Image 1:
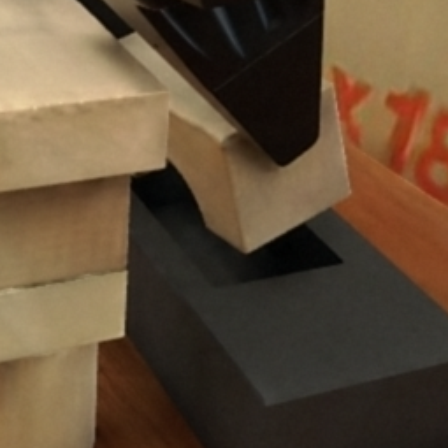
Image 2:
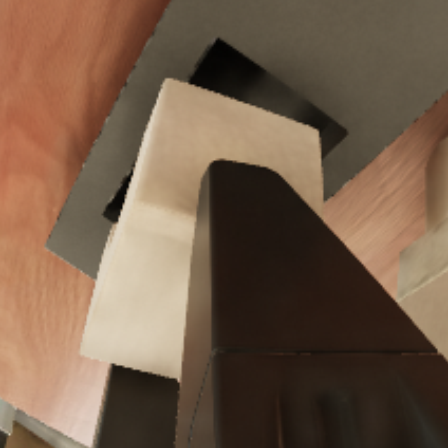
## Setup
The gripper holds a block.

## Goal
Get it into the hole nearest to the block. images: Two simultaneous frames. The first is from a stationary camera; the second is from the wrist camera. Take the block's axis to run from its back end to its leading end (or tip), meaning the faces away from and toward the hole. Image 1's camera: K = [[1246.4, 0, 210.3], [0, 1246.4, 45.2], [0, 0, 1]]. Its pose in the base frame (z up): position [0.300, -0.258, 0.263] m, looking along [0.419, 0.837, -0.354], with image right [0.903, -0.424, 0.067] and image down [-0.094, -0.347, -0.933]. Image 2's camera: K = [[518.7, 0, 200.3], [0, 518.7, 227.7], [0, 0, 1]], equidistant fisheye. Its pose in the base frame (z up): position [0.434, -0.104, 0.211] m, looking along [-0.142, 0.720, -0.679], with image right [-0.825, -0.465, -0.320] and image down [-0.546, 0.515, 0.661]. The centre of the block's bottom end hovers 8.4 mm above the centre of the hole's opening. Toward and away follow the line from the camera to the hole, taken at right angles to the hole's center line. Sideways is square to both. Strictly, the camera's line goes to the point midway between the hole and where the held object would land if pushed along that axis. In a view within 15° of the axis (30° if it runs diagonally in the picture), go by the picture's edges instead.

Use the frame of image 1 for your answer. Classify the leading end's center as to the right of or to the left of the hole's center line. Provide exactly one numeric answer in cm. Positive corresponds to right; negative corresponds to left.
0.02
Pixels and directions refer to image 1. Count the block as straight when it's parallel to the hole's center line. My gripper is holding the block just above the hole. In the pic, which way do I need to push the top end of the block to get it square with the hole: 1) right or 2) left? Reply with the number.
1
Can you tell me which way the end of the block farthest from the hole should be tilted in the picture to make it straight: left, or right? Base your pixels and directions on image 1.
Right
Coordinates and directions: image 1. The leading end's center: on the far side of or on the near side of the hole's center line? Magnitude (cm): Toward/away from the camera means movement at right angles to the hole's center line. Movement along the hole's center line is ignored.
far side, 0.02 cm
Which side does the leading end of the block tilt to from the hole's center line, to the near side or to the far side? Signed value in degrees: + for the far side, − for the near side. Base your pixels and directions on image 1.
6
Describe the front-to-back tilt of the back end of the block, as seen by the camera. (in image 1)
Leaning toward the camera
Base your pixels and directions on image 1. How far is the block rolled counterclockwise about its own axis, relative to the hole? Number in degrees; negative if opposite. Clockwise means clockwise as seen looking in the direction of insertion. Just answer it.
9
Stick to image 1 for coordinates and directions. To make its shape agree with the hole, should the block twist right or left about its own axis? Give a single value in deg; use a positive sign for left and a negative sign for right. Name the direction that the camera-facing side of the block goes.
9
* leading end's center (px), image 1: (221, 176)
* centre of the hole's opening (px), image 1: (218, 208)
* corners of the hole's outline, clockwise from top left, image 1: (107, 160), (221, 143), (345, 263), (214, 288)
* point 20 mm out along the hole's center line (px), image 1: (224, 131)
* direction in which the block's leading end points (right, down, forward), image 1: [0.18, 0.89, 0.43]
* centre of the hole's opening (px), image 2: (205, 179)
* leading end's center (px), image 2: (192, 202)
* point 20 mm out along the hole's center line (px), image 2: (174, 238)
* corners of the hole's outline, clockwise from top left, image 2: (214, 34), (350, 132), (199, 278), (101, 215)
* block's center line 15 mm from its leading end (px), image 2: (183, 259)
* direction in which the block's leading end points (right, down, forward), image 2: [0.11, -0.79, 0.60]
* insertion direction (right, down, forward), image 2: [0.32, -0.66, 0.68]
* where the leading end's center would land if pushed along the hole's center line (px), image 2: (204, 179)
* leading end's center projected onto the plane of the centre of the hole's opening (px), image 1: (219, 207)
